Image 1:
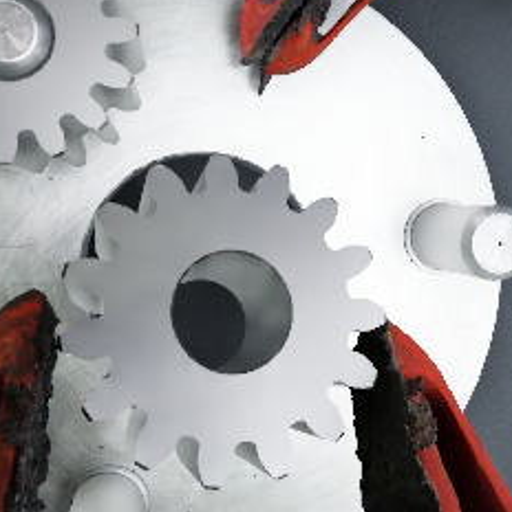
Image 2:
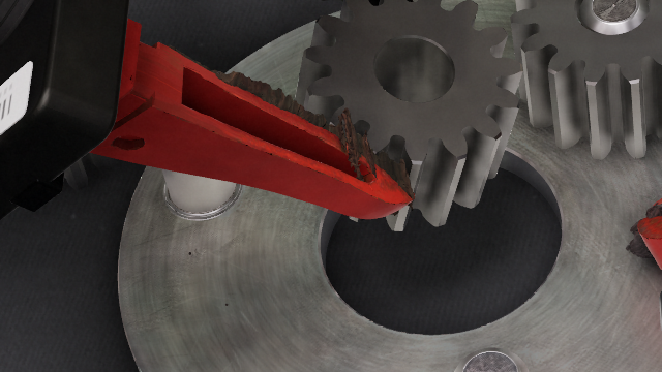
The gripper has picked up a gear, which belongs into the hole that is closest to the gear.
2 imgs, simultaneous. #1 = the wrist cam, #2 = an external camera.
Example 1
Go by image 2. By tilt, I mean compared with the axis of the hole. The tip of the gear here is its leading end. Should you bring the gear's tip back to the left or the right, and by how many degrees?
The right, 14°
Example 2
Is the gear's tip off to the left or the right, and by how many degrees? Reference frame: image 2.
The left, 14°
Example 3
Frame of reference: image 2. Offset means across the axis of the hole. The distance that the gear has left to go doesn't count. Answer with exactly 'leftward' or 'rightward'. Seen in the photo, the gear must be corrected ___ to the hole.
rightward
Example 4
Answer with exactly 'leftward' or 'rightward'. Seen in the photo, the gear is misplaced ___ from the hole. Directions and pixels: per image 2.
leftward
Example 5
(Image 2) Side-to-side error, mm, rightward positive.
-5.6 mm
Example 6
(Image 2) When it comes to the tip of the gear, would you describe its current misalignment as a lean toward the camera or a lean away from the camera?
Away
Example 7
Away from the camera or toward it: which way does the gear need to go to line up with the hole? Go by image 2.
toward
